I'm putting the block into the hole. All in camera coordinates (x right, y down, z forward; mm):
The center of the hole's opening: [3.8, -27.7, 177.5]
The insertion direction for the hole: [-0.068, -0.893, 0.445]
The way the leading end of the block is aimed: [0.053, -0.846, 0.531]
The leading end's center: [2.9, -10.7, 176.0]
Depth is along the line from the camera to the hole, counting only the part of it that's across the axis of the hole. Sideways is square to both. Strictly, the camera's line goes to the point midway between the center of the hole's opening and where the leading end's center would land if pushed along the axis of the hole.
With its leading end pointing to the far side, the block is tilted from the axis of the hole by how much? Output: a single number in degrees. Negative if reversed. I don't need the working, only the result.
+6
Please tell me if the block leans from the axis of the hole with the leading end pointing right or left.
Right
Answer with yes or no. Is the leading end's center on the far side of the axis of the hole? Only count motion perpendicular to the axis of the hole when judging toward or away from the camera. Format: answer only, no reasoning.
Yes
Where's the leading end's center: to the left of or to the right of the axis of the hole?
Left
